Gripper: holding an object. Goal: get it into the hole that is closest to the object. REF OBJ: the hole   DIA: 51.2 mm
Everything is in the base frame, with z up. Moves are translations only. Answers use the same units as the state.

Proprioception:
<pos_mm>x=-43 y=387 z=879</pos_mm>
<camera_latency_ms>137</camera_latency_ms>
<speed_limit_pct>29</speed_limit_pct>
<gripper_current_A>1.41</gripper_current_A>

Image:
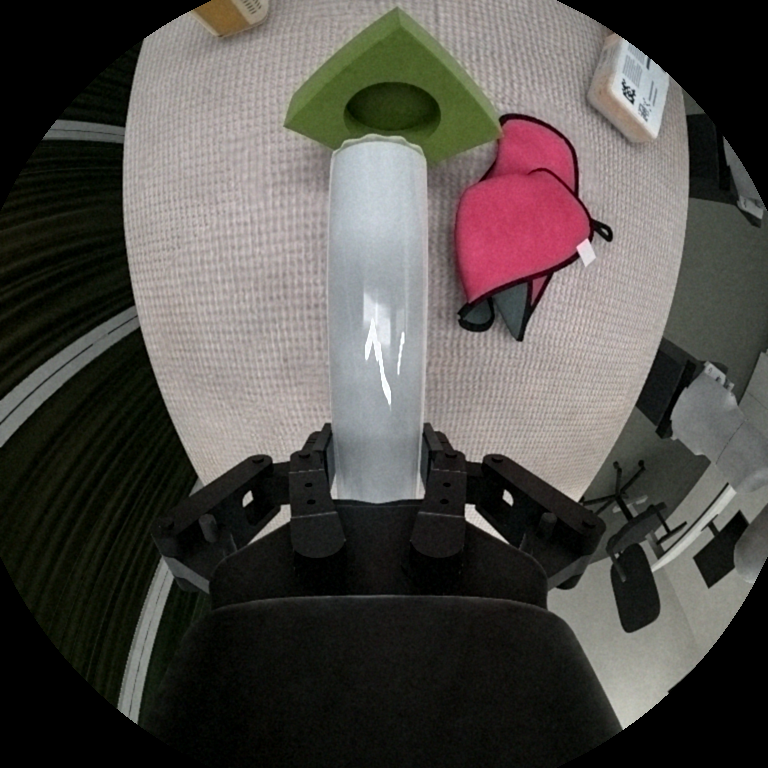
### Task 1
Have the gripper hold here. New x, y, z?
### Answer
x=-43 y=387 z=879

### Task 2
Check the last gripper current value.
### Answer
1.41 A
